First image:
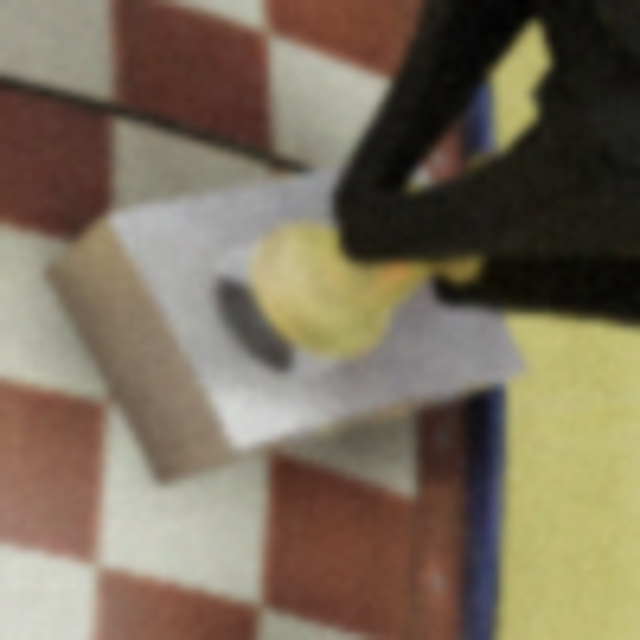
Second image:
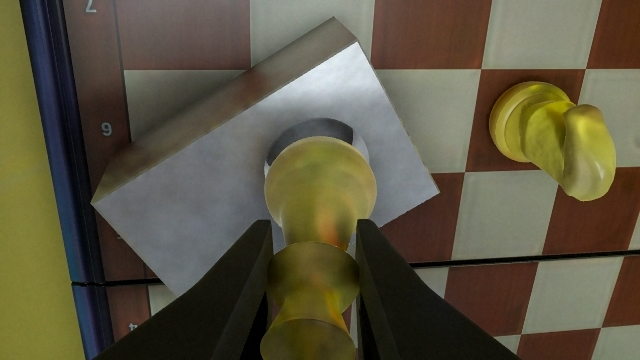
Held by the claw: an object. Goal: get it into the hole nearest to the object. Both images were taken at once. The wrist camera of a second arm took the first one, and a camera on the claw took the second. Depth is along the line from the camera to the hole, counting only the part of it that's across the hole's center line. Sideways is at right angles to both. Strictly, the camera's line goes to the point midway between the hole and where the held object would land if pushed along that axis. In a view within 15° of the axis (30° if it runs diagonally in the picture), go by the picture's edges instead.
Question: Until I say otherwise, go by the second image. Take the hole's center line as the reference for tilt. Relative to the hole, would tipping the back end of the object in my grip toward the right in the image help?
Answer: Yes
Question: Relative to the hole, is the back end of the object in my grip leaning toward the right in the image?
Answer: No
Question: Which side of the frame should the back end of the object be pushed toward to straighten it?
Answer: Right
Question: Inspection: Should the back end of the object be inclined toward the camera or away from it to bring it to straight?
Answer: The back end should be inclined 5° toward the camera.
